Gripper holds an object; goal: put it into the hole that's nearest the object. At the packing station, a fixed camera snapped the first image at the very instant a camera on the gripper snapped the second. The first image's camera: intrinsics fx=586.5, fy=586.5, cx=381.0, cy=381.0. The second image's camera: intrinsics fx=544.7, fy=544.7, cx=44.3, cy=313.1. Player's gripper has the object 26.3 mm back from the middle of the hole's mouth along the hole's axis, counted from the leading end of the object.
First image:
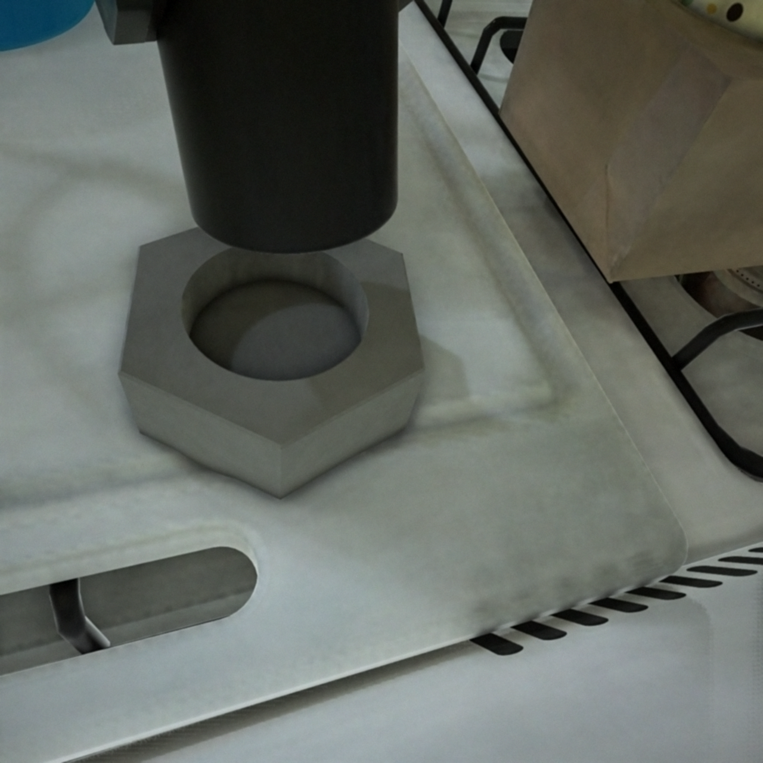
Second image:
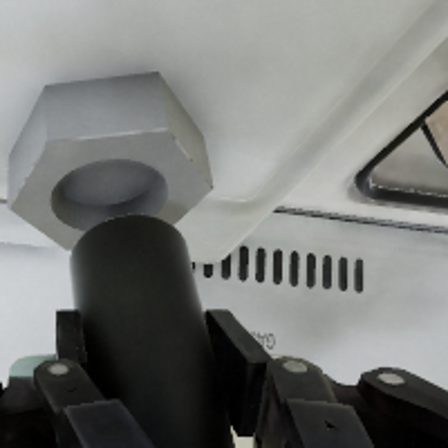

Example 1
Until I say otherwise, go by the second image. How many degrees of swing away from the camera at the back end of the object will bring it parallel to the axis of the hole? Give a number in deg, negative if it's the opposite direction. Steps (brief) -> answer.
If it were straight, the object would be seen about 59° from end-on
It's seen about 44° from end-on
Its back end leans 59 - 44 = 15° towards the camera, so its leading end points away from the camera
Answer: 15

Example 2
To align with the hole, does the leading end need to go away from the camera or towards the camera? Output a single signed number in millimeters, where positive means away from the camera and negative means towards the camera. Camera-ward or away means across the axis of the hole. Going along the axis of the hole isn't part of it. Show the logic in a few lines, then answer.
The second image: leading end at (127, 258), hole at (108, 199)
The first image: leading end at (296, 208), hole at (277, 304)
Let g be the gap along the axis, d the offset away from the second image's camera, and s the offset to the right in the second image
s ≈ 4.6 mm
In the second image it looks 20.9 mm out along the axis: 0.8 g + 0.6 d - 0.01 s = 20.9
In the first image it looks 19.6 mm out along the axis: 0.67 g - 0.62 d + 0.41 s = 19.6
Solving: g = 26.3 mm, d = -0.2 mm
Answer: 0.2

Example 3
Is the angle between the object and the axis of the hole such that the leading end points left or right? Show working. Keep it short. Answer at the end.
Leading end at (127, 258)
50 mm back along its center line: (146, 376)
If it were straight, that would be at (141, 397)
The difference has a component of 6.3 px right
At about 3.39 px/mm, that's 6.3 / 3.39 = 1.9 mm
Its back end leans asin(1.9 / 50) = 2° that way, so its leading end points left
Answer: left
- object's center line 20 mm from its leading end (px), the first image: (285, 104)
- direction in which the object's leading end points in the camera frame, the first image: [0.00, 0.75, 0.66]
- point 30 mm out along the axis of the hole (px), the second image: (115, 269)
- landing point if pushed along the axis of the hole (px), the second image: (121, 197)
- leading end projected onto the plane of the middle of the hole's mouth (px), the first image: (293, 296)

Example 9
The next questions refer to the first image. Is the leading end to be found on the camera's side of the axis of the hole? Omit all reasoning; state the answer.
no

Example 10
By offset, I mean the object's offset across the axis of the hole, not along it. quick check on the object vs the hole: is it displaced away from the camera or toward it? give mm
away from the camera, 2.8 mm
